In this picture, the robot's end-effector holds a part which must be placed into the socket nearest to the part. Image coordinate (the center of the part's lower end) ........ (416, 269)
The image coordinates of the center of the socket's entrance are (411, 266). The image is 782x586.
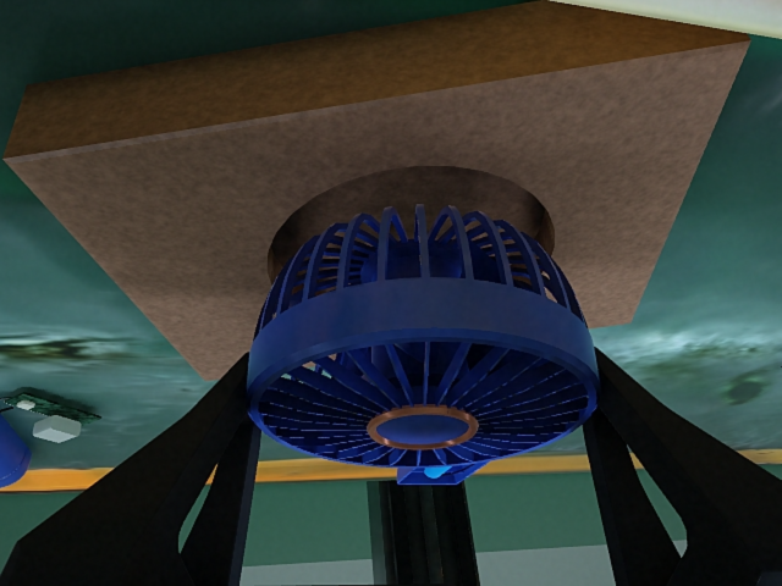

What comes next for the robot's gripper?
Tilt the part's tail end 4.6° right, pivoting on its leading end. Move the part 4.9 mm to the far side. Then guide it straight in.

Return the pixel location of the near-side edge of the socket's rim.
(397, 168)

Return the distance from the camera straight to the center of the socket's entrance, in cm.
18.4 cm

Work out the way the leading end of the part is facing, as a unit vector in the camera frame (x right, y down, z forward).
[-0.01, -0.84, 0.54]

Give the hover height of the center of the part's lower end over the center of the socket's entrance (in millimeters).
4.4 mm

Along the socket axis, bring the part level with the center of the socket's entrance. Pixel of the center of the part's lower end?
(414, 256)

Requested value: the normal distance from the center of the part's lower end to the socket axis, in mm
5.0 mm
